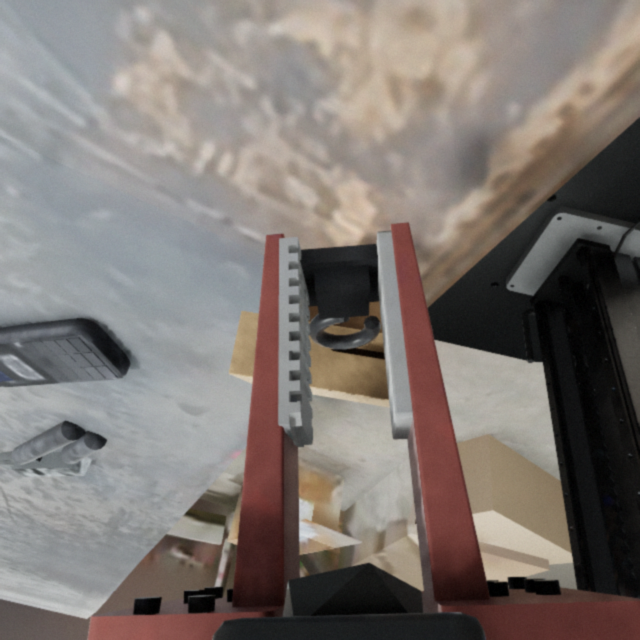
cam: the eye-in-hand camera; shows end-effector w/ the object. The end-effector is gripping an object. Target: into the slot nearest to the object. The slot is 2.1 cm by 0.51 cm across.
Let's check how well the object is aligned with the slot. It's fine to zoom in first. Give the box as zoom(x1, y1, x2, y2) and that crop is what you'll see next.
zoom(230, 220, 430, 420)
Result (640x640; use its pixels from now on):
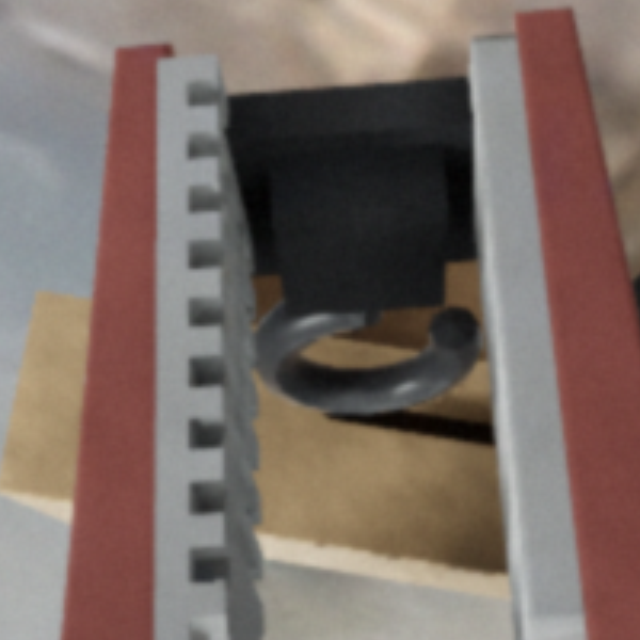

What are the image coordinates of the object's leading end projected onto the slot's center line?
(423, 399)

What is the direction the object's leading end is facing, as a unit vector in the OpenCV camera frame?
[0.07, 0.49, 0.87]

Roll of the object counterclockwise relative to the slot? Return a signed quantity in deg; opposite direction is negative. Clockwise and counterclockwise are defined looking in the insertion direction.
13

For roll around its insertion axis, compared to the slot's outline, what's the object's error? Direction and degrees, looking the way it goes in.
Counterclockwise 13°

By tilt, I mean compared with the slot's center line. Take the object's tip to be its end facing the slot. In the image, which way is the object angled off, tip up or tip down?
Tip down

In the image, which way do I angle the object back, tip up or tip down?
Tip up

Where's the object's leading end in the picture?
(368, 402)

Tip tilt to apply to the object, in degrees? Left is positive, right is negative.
+2°

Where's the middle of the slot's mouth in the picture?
(420, 407)

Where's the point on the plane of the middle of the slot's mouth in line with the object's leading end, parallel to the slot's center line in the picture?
(367, 410)

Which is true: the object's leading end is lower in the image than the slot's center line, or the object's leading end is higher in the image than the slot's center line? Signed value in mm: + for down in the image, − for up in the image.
0.2

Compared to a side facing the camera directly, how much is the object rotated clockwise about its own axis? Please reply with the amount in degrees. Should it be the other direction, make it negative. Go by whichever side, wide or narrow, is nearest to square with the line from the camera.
-1

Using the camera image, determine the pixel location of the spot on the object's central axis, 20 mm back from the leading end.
(362, 291)

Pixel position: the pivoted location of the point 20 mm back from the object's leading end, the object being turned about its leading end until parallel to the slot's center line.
(371, 364)

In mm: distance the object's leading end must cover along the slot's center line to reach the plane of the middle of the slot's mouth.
Unclear when looking along the axis: about 1 to 17 mm. A look from the side would help.

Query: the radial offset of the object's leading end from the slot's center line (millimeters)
5.1
